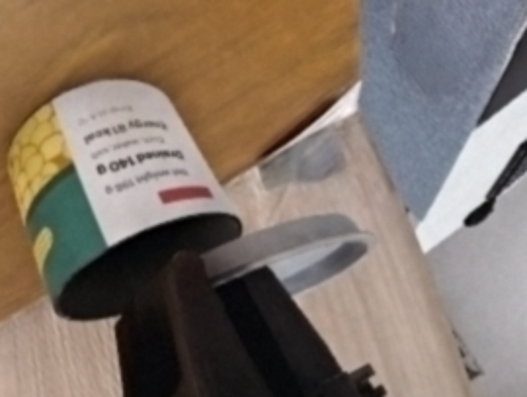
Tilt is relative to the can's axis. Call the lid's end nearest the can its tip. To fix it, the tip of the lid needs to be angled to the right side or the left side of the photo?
It needs to be angled to the left side.
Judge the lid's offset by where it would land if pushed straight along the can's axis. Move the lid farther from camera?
Yes
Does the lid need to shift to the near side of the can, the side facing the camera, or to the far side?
far
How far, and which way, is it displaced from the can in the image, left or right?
29 mm right
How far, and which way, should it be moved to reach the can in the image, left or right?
29 mm left
